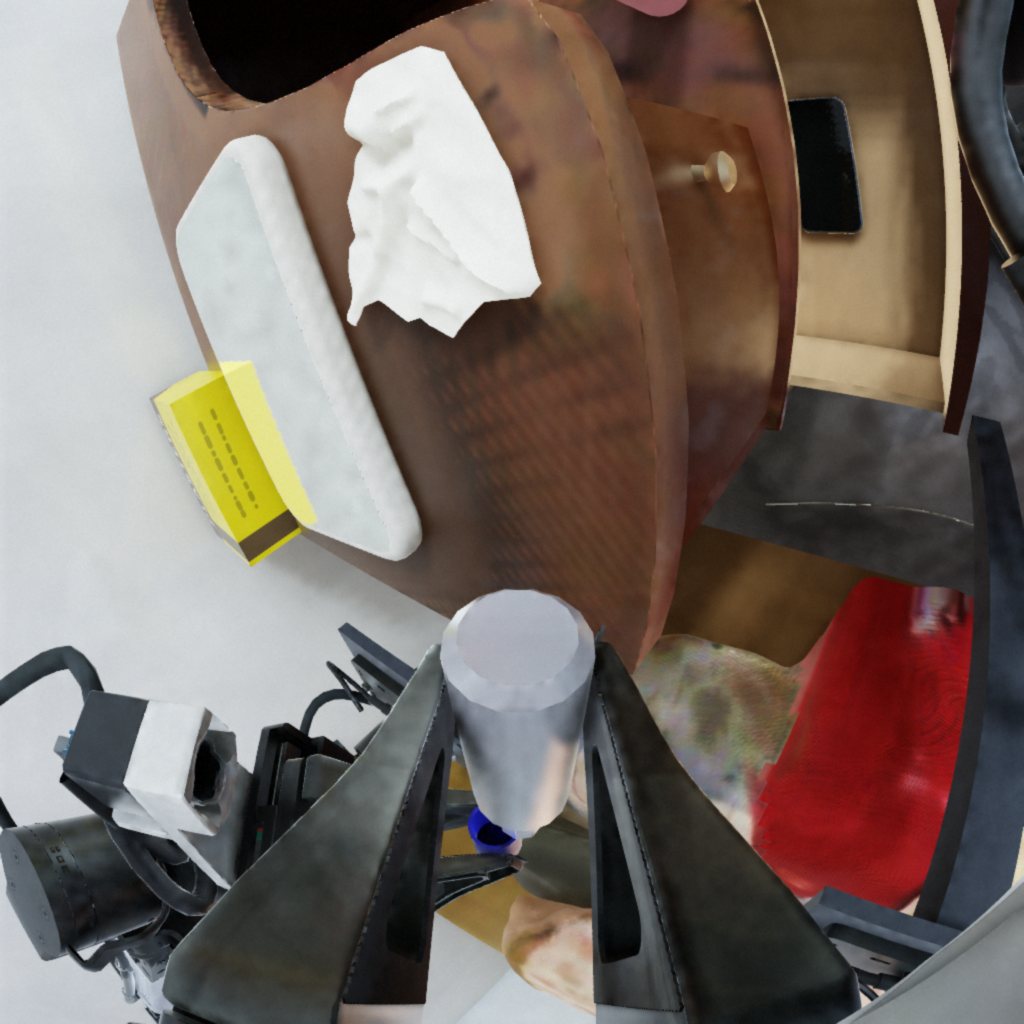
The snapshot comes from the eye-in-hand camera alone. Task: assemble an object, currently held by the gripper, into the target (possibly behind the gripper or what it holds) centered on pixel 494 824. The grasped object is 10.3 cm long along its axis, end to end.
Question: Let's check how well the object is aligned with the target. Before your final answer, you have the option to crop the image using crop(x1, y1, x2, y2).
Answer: crop(430, 720, 600, 890)
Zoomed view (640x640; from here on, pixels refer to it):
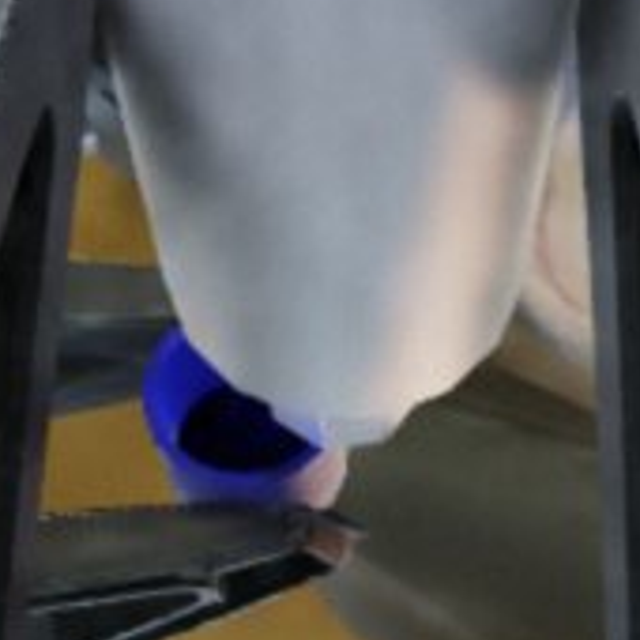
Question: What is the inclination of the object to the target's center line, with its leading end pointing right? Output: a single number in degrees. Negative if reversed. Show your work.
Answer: Leading end at (342, 378)
50 mm back along its center line: (335, 161)
If it were straight, that would be at (333, 158)
The difference has a component of 1.7 px right
At about 15.54 px/mm, that's 1.7 / 15.54 = 0.1 mm
Its tail end leans asin(0.1 / 50) = 0° that way
Answer: 0
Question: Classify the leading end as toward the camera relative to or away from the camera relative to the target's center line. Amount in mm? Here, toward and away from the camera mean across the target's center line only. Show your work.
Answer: Leading end at (342, 378), target at (242, 394)
Gap along the axis ≈ 5.4 mm
Pushed straight in, it lands at (342, 395)
Its miss has a component of 11.2 px toward the camera
Scale that way ≈ 10.25 px/mm
Offset = 11.2 / 10.25 = 1.1 mm
Answer: toward, 1.1 mm
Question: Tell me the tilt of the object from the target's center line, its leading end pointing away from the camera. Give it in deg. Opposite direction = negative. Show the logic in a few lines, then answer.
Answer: Leading end at (342, 378)
50 mm back along its center line: (335, 161)
If it were straight, that would be at (333, 158)
The difference has a component of 3.3 px toward the camera
At about 13.74 px/mm, that's 3.3 / 13.74 = 0.2 mm
Its tail end leans asin(0.2 / 50) = 0° that way
Answer: 0
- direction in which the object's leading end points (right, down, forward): [0.02, 0.77, 0.63]
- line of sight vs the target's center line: 17°
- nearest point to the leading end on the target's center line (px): (239, 377)
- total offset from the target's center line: 8.8 mm
